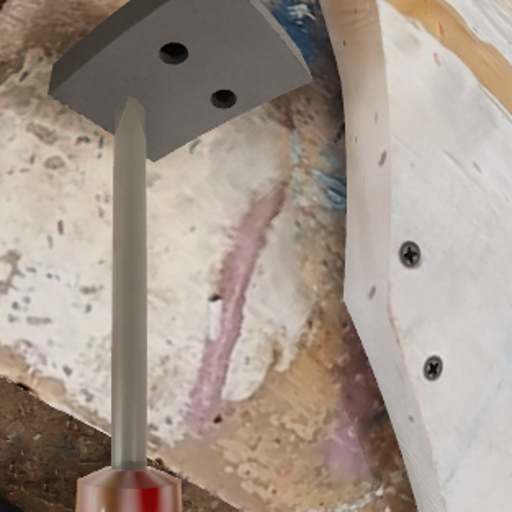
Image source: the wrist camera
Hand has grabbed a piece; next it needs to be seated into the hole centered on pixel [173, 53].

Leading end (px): (129, 98)
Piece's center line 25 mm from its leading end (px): (129, 204)
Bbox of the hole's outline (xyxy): [158, 42, 188, 64]
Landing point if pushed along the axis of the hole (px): (129, 49)
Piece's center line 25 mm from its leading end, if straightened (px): (131, 184)
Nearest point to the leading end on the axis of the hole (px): (180, 102)
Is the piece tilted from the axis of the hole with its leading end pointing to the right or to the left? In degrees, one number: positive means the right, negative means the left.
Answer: 2
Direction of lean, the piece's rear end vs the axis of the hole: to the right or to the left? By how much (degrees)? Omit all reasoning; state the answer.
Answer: 2° left
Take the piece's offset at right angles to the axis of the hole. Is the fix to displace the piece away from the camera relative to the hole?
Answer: Yes
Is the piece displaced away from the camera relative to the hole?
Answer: No
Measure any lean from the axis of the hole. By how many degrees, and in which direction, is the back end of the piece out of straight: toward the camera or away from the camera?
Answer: 14°, away from the camera
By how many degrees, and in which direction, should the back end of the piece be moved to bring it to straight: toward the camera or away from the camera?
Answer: 14°, toward the camera
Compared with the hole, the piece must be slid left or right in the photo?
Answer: Right
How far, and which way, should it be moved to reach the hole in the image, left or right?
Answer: 9.6 mm right
